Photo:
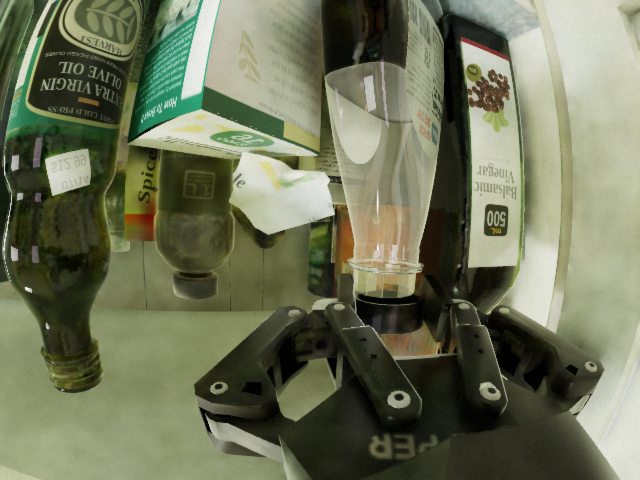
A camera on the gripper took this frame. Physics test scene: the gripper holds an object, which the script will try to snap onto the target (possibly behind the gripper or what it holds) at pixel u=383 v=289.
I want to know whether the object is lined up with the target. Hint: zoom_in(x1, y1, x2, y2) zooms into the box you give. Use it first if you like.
zoom_in(340, 240, 450, 350)
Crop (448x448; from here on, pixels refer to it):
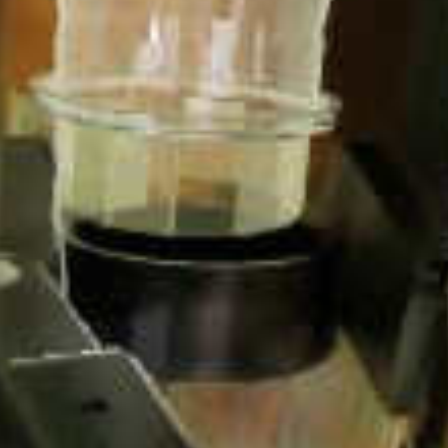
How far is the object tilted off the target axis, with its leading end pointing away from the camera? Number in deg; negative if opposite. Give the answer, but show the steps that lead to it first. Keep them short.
Leading end at (199, 230)
10 mm back along its center line: (195, 302)
If it were straight, that would be at (191, 301)
The difference has a component of 1.1 px towards the camera
At about 2.36 px/mm, that's 1.1 / 2.36 = 0.5 mm
Its back end leans asin(0.5 / 10) = 3° that way, so its leading end points away from the camera
Answer: 3
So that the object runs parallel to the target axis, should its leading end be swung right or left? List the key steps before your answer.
Leading end at (199, 230)
10 mm back along its center line: (195, 302)
If it were straight, that would be at (191, 301)
The difference has a component of 3.8 px right
At about 7.38 px/mm, that's 3.8 / 7.38 = 0.5 mm
Its back end leans asin(0.5 / 10) = 3° that way, so its leading end points left
Answer: Right
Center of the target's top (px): (176, 203)
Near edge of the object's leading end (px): (197, 265)
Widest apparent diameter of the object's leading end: 287 px
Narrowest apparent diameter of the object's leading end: 63 px
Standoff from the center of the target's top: 3.5 mm
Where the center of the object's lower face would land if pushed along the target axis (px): (201, 205)
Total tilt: 4°
